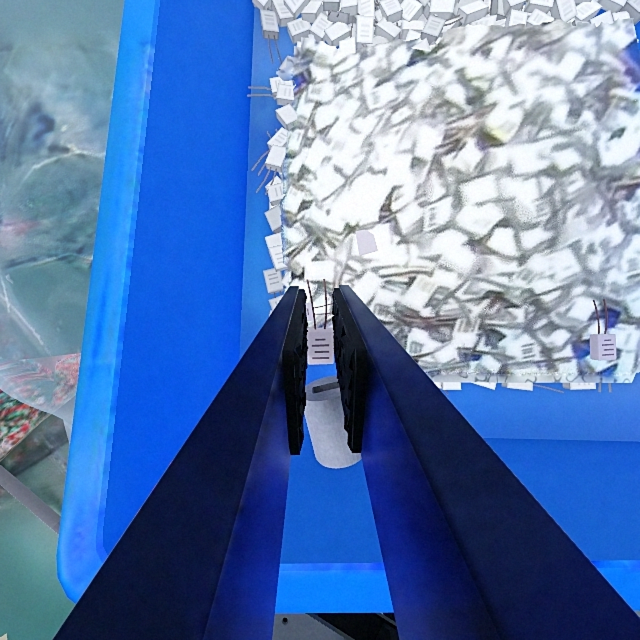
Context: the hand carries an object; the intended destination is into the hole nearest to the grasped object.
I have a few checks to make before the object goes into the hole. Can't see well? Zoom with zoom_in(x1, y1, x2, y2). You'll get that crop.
zoom_in(250, 250, 430, 430)
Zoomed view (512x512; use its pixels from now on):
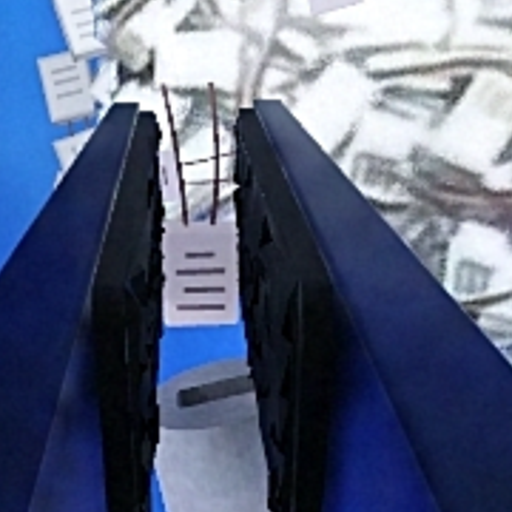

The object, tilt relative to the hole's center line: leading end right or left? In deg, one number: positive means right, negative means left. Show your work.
Leading end at (201, 318)
30 mm back along its center line: (197, 116)
If it were straight, that would be at (152, 115)
The difference has a component of 42.5 px right
At about 7.43 px/mm, that's 42.5 / 7.43 = 5.7 mm
Its rear end leans asin(5.7 / 30) = 11° that way, so its leading end points left
Answer: -11

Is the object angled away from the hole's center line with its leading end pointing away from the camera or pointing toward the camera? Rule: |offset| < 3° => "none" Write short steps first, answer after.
If it were straight, the object would be seen about 73° from end-on
It's seen about 59° from end-on
Its rear end leans 73 - 59 = 14° toward the camera, so its leading end points away from the camera
Answer: Away

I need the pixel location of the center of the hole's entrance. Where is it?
(218, 389)

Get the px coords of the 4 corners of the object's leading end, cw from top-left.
(164, 311), (236, 309), (238, 325), (164, 328)

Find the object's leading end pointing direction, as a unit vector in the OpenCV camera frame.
[0.02, 0.94, 0.35]

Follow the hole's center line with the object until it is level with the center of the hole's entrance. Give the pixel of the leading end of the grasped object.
(219, 394)
